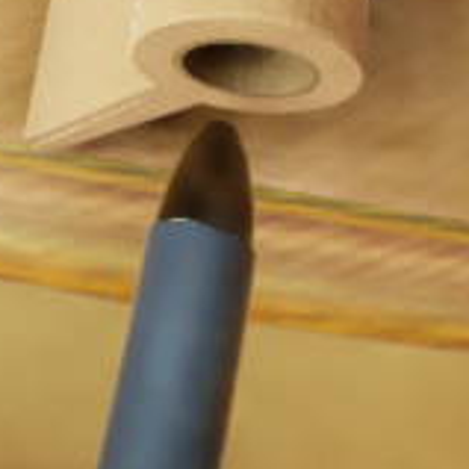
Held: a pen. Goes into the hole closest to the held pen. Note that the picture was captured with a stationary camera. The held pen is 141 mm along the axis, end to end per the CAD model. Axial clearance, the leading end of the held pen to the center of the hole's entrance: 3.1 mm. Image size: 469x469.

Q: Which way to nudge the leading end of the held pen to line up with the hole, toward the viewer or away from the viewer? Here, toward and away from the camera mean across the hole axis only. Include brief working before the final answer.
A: Leading end at [220, 125], hole at [246, 70]
Gap along the axis ≈ 3.1 mm
Pushed straight in, it lands at [224, 95]
Its miss has a component of 26.9 px away from the viewer
Scale that way ≈ 4.04 px/mm
Offset = 26.9 / 4.04 = 6.7 mm
=> Toward
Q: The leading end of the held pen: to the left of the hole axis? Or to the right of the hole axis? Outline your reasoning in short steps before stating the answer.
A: Leading end at [220, 125], hole at [246, 70]
Gap along the axis ≈ 3.1 mm
Pushed straight in, it lands at [224, 95]
Its miss has a component of 19.7 px to the left
Scale that way ≈ 10.8 px/mm
Offset = 19.7 / 10.8 = 1.8 mm
=> Left
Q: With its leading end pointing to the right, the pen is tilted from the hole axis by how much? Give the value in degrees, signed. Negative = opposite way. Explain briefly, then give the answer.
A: Leading end at [220, 125]
20 mm back along its center line: [186, 325]
If it were straight, that would be at [188, 338]
The difference has a component of 3.2 px to the left
At about 11.49 px/mm, that's 3.2 / 11.49 = 0.3 mm
Its rear end leans asin(0.3 / 20) = 1° that way, so its leading end points to the right
=> 1
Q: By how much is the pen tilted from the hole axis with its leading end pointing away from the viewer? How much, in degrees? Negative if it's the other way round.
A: 13
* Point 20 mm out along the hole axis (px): [216, 295]
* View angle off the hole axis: 68 deg
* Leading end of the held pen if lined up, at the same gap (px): [242, 103]
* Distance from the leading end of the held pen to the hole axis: 6.9 mm
